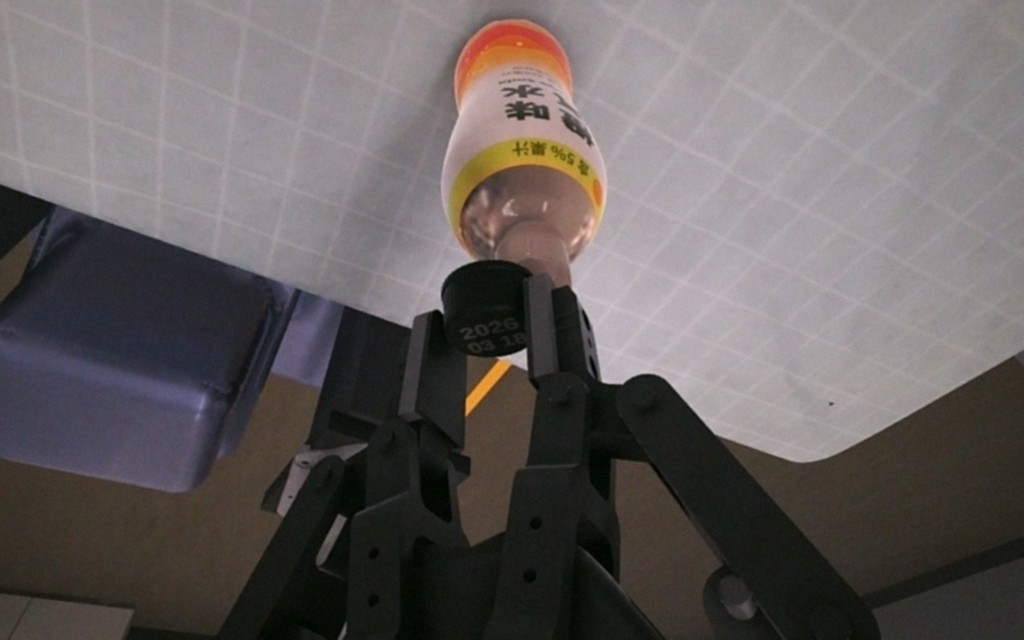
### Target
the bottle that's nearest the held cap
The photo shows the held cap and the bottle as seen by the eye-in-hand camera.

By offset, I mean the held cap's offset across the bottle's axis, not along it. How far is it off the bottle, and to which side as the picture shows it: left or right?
14.0 mm to the left

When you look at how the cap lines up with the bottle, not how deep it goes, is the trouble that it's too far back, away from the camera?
No

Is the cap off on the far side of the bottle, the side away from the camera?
No

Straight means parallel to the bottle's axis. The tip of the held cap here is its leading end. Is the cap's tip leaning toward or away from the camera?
It's leaning toward the camera.

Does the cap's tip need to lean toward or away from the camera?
It needs to lean away from the camera.

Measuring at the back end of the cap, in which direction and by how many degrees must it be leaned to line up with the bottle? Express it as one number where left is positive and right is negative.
+2°

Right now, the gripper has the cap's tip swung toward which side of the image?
Left
